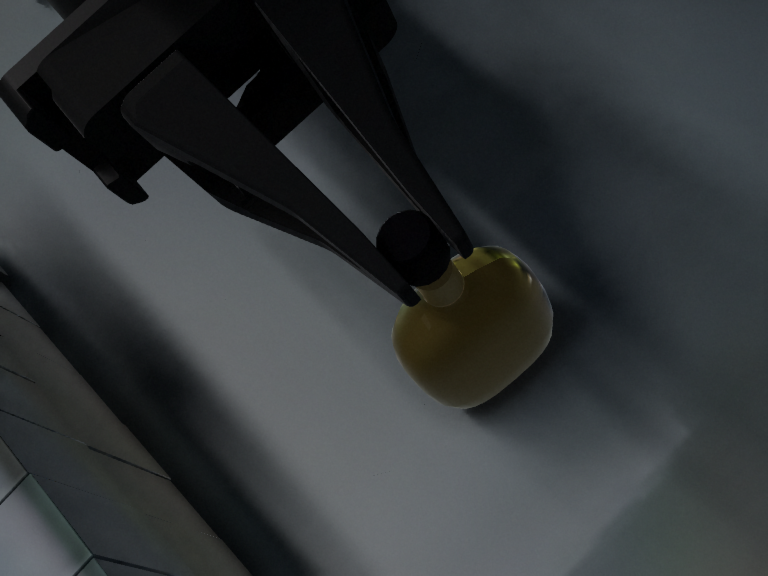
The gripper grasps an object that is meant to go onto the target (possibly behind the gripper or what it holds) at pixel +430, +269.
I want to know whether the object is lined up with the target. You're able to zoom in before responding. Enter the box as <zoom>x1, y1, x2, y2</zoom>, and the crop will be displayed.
<zoom>380, 200, 480, 300</zoom>
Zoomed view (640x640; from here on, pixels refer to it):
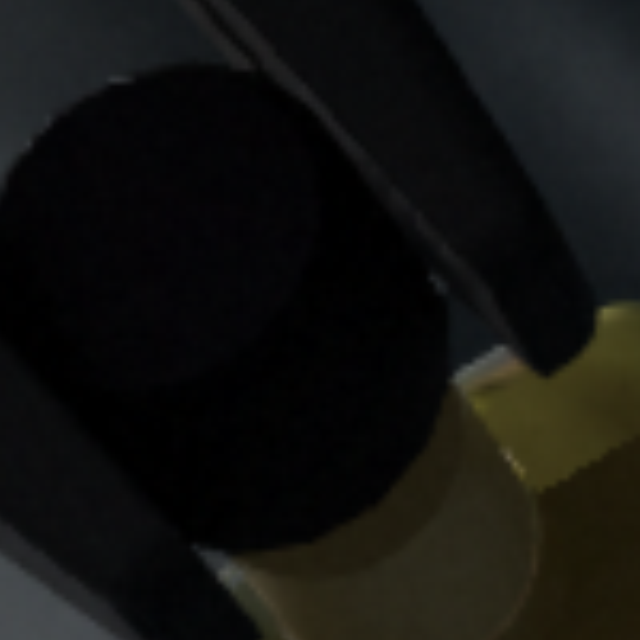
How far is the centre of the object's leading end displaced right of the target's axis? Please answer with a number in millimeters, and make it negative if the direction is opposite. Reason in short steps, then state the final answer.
Bottom at (271, 381), target at (324, 446)
Gap along the axis ≈ 6.9 mm
Pushed straight on, it lands at (320, 447)
Its miss has a component of 4.0 px left
Scale that way ≈ 24.36 px/mm
Offset = 4.0 / 24.36 = 0.2 mm
Answer: -0.2
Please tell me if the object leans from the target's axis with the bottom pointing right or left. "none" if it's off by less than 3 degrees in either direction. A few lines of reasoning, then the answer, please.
Bottom at (271, 381)
10 mm back along its center line: (187, 274)
If it were straight, that would be at (196, 280)
The difference has a component of 9.3 px left
At about 25.59 px/mm, that's 9.3 / 25.59 = 0.4 mm
Its back end leans asin(0.4 / 10) = 2° that way, so its bottom points right
Answer: none
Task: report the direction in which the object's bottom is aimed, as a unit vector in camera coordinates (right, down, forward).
[0.35, 0.38, 0.86]
